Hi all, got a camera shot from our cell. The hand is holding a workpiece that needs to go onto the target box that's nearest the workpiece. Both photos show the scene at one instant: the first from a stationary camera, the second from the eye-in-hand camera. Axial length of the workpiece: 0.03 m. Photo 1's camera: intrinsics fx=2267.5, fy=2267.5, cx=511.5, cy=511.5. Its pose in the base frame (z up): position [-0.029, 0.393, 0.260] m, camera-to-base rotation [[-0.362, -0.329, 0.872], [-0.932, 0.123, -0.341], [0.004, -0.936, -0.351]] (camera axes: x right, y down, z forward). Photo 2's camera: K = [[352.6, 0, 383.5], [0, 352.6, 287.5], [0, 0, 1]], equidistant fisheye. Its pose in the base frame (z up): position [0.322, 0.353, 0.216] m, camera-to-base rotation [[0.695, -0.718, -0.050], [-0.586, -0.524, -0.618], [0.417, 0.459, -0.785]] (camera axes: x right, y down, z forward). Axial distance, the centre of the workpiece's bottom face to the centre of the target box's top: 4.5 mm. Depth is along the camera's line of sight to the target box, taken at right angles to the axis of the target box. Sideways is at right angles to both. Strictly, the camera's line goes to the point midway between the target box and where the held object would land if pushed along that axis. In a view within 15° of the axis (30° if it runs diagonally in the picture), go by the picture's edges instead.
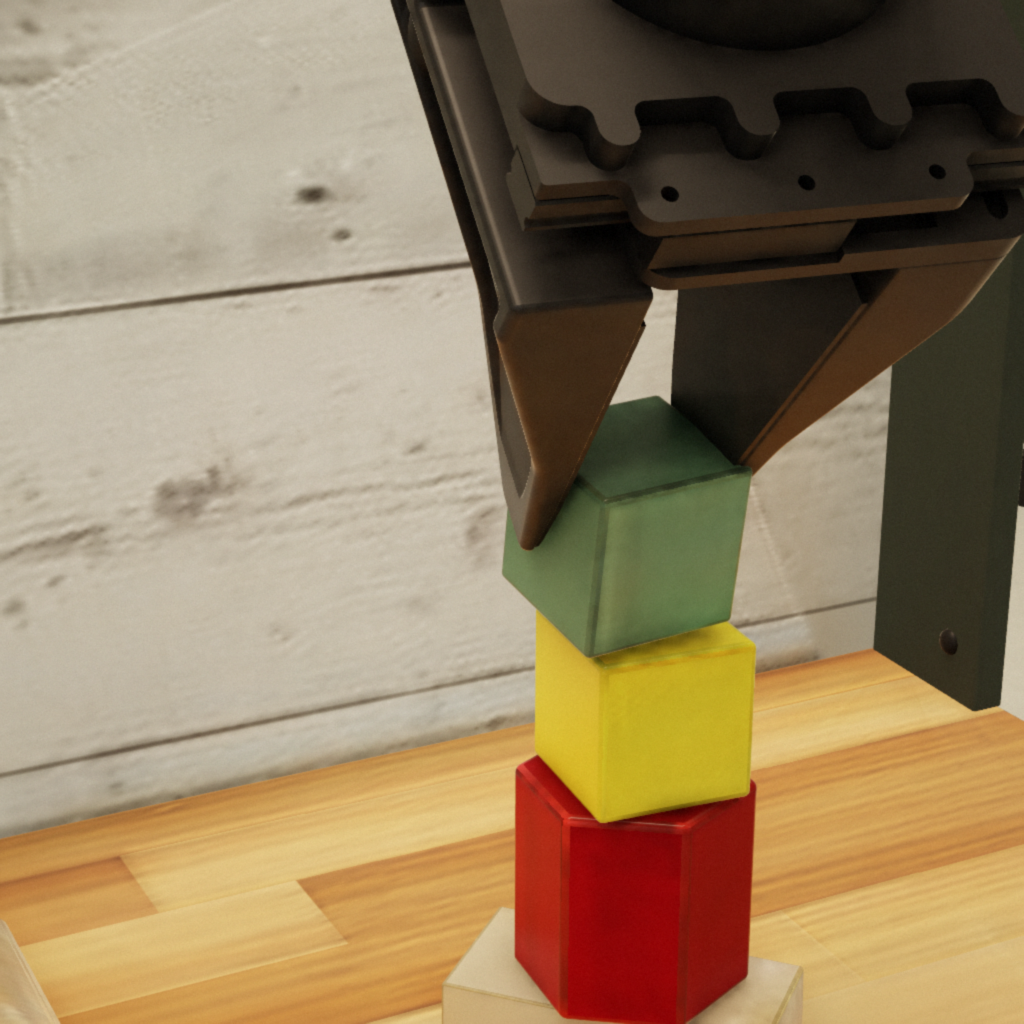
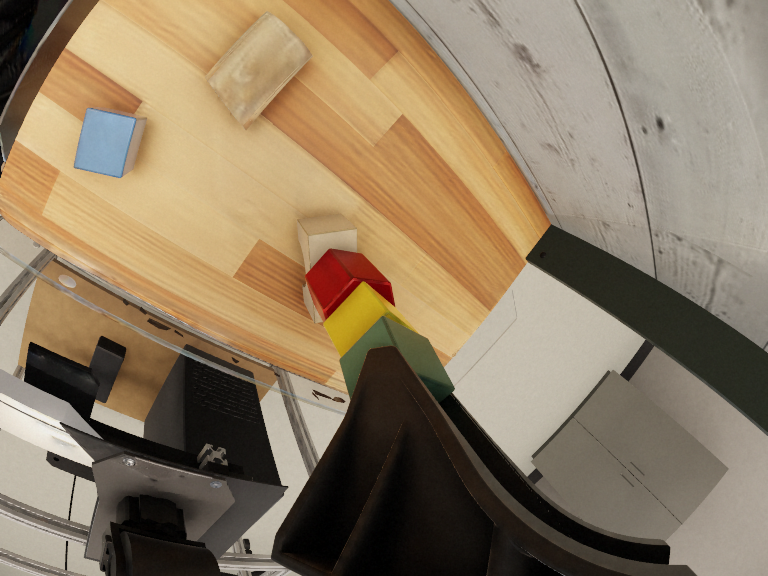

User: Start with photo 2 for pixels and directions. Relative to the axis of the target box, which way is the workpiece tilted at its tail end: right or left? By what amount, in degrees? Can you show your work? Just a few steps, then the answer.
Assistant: Leading end at [384, 348]
10 mm back along its center line: [391, 365]
If it were straight, that would be at [394, 363]
The difference has a component of 4.3 px left
At about 2.45 px/mm, that's 4.3 / 2.45 = 1.8 mm
Its tail end leans asin(1.8 / 10) = 10° that way, so its leading end points right
Answer: 10° left

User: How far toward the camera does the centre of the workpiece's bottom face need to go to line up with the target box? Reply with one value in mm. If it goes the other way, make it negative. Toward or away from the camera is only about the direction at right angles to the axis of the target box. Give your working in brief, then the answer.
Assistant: Photo 2: leading end at [384, 348], target box at [384, 349]
Photo 1: leading end at [614, 599], target box at [645, 622]
Let g be the gap along the axis, d the offset away from photo 2's camera, and s the offset to the right in photo 2
s ≈ -0.1 mm
In photo 2 it looks -0.5 mm out along the axis: 0.72 g + 0.69 d = -0.5
In photo 1 it looks -5.3 mm across the axis (right is positive): 0.98 d - 0.19 s = -5.3
Solving: g = 4.5 mm, d = -5.4 mm
Answer: -5.4

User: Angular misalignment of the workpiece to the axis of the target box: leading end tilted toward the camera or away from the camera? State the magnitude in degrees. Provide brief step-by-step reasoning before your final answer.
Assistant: Leading end at [384, 348]
10 mm back along its center line: [391, 365]
If it were straight, that would be at [394, 363]
The difference has a component of 0.8 px away from the camera
At about 1.6 px/mm, that's 0.8 / 1.6 = 0.5 mm
Its tail end leans asin(0.5 / 10) = 3° that way, so its leading end points toward the camera
Answer: 3° toward

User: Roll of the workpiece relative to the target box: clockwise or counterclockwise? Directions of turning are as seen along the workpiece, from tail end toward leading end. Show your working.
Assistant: Across its leading end, its midline runs from [363, 369] to [406, 326]
Matched to the target box, that would run from [359, 367] to [410, 328]
So it's rolled about 9° counterclockwise
Answer: counterclockwise

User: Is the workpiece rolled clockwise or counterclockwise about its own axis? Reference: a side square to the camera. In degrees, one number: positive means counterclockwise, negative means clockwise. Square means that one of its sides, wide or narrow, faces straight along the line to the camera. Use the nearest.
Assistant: 32
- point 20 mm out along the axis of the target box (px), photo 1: [648, 512]
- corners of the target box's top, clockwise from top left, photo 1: [535, 602], [684, 580], [759, 642], [602, 667]
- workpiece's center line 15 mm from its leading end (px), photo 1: [623, 523]
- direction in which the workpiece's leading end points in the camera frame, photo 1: [-0.08, 0.86, 0.50]
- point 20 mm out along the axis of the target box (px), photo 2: [405, 378]
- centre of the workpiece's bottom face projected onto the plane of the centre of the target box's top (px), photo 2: [379, 342]
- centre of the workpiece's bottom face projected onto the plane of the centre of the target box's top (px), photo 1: [614, 624]
